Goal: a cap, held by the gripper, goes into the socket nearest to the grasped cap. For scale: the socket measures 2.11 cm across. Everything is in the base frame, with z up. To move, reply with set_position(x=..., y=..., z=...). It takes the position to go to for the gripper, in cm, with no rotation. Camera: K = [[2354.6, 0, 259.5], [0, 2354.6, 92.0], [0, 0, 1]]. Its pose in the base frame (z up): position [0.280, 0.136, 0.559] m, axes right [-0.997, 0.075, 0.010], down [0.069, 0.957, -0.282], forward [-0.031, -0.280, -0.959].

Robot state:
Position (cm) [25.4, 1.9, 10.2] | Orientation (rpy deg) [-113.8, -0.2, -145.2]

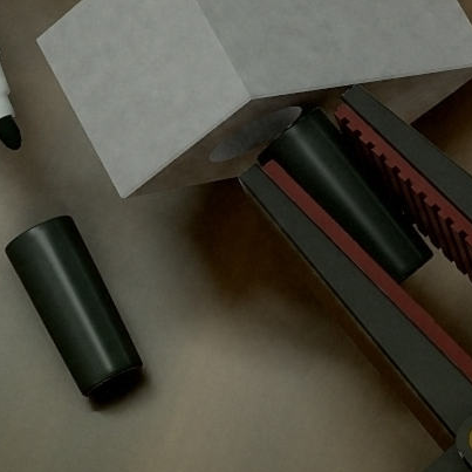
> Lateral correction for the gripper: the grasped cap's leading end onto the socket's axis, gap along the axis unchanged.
set_position(x=26.0, y=2.1, z=10.3)
